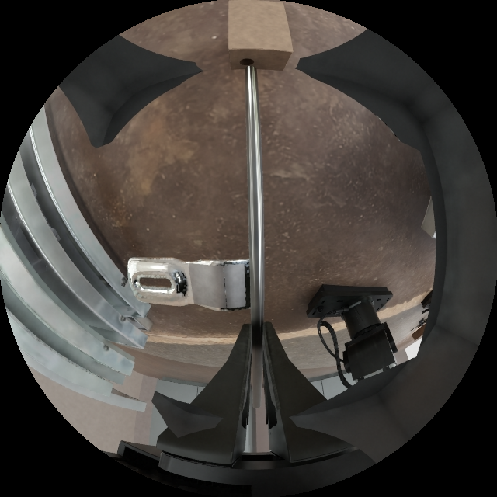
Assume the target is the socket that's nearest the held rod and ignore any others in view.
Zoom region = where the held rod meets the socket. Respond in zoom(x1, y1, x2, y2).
zoom(200, 10, 300, 110)
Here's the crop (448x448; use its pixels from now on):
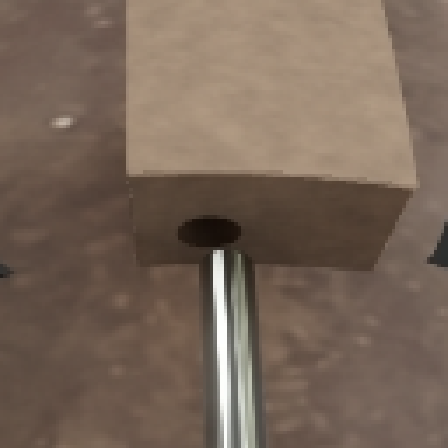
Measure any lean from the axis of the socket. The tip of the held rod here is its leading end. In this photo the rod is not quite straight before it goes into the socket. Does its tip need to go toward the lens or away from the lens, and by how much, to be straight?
Toward the lens, 15°
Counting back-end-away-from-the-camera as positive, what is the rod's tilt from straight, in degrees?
-15 degrees
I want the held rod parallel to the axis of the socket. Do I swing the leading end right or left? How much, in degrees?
0 deg
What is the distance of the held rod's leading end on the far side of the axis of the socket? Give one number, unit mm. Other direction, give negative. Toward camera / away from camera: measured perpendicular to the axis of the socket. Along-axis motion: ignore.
+2
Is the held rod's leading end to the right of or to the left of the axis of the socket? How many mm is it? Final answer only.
2 mm right
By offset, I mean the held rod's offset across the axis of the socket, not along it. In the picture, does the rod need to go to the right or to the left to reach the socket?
It needs to go to the left.
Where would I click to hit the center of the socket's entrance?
(209,232)
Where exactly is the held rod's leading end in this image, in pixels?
(226,261)
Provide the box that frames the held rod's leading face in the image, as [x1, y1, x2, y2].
[199, 244, 254, 278]
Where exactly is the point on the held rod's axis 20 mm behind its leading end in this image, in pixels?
(231,353)
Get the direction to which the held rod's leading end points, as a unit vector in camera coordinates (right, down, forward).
[-0.03, -0.98, -0.19]
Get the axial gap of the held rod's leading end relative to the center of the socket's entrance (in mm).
5
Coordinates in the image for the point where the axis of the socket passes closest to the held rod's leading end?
(210,256)
